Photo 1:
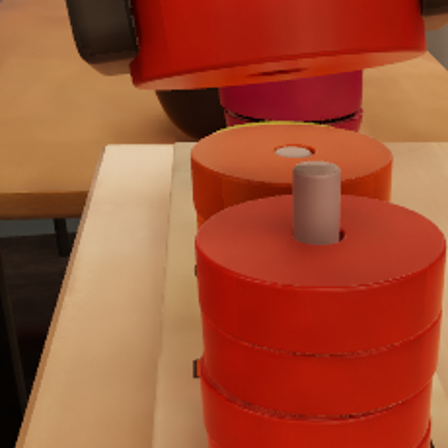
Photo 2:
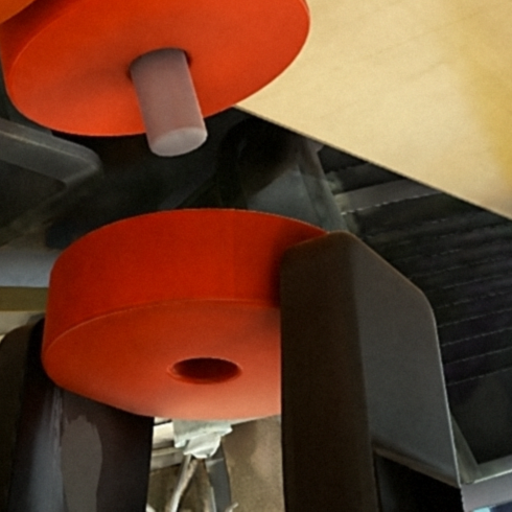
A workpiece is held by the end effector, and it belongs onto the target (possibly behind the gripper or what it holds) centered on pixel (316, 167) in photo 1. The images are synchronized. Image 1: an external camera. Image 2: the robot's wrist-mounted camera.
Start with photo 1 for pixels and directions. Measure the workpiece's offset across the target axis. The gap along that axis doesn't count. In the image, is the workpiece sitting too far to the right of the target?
No
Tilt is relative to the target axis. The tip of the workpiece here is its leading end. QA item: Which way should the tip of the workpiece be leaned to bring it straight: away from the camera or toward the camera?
The tip should be leaned 16° away from the camera.
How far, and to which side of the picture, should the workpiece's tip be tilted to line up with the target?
8° to the left
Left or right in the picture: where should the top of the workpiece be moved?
Right
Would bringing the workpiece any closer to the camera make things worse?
Yes
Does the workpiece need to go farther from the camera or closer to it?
Farther from the camera, by 7.4 mm.
